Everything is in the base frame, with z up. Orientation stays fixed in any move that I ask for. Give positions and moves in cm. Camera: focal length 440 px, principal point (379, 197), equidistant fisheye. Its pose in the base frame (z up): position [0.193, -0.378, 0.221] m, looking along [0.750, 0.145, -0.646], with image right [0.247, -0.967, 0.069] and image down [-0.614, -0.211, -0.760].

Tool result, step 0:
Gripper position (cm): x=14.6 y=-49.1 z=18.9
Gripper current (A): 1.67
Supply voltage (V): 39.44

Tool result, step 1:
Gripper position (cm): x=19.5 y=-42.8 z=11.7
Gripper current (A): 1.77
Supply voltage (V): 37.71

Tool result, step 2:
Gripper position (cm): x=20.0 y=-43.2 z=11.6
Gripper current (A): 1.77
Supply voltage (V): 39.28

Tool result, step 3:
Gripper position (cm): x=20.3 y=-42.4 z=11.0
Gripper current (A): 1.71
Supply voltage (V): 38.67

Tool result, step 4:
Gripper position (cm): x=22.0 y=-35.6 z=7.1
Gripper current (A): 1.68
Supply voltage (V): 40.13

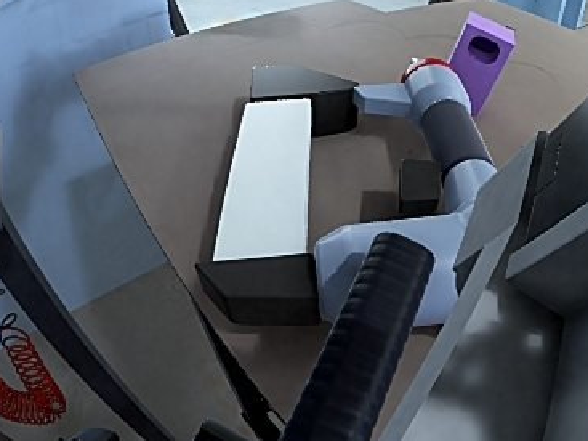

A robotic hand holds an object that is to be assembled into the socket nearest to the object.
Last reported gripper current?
1.68 A

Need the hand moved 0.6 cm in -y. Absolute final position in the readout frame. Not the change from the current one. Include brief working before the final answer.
Now at x=22.0 y=-35.6 z=7.1
Move by x=0.0 y=-0.6 z=0.0
x: 22.0 + 0.0 = 22.0
y: -35.6 - 0.6 = -36.2
z: 7.1 + 0.0 = 7.1
=> x=22.0 y=-36.2 z=7.1
